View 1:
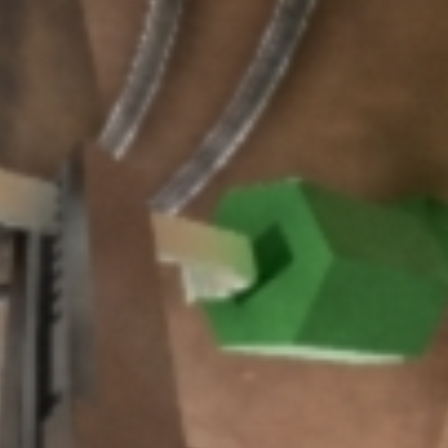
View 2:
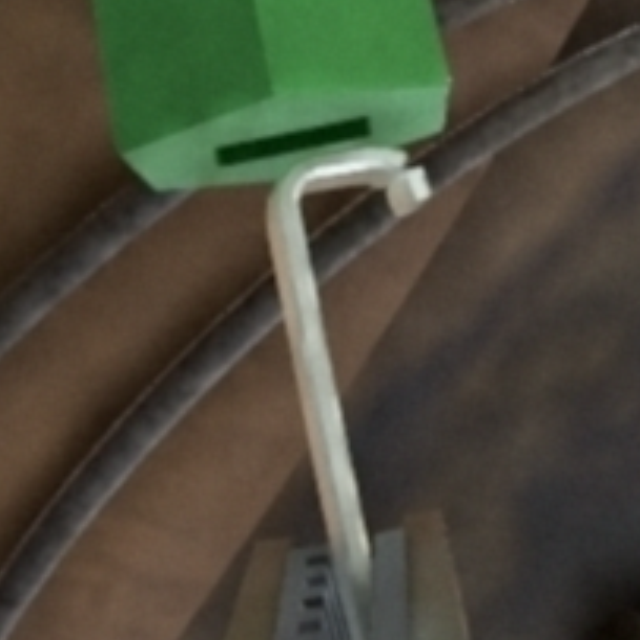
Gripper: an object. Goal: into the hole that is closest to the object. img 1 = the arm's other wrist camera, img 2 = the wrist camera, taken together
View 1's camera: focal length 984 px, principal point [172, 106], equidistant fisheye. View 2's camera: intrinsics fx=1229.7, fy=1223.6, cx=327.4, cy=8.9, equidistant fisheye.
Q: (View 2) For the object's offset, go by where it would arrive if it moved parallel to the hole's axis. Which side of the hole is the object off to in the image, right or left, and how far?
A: Right, 4 mm
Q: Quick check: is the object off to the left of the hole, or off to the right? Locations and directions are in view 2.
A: It's off to the right.
